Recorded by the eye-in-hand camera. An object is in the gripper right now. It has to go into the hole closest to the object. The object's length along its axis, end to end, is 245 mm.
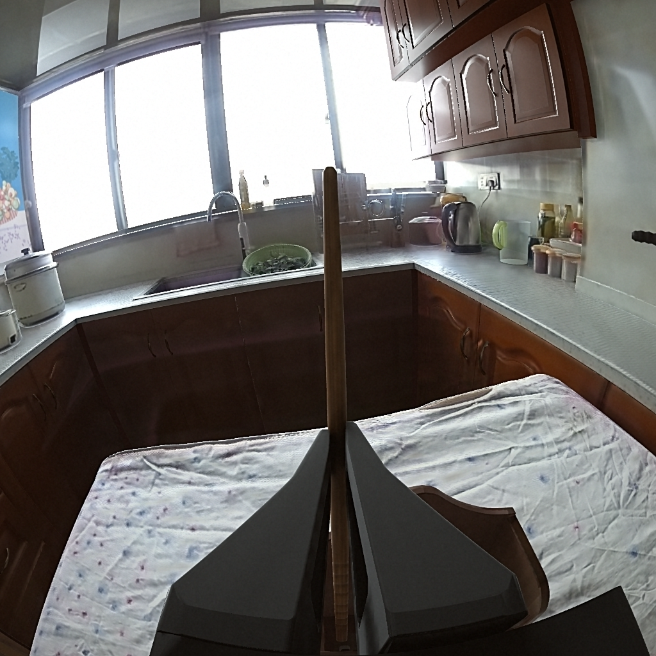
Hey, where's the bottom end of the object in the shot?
(341, 637)
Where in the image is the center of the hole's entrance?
(344, 649)
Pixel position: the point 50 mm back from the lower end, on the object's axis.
(341, 604)
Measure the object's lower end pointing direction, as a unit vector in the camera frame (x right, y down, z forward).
[0.03, 0.97, 0.25]
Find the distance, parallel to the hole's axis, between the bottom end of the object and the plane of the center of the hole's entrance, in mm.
Unclear when looking along the axis: probably 36 to 66 mm. A side view would settle it.
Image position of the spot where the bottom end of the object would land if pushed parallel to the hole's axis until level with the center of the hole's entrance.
(346, 651)
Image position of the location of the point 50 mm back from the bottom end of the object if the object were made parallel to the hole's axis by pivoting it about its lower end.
(334, 615)
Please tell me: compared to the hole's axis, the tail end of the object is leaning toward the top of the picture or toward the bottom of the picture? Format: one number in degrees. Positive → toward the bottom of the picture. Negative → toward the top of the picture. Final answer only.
-8
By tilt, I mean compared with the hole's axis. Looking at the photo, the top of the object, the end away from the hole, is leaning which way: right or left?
right
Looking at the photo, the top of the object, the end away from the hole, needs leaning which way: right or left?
left
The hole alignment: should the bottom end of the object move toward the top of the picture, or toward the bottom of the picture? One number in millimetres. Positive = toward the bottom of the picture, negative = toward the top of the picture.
-2
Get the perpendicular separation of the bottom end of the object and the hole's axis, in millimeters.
2 mm
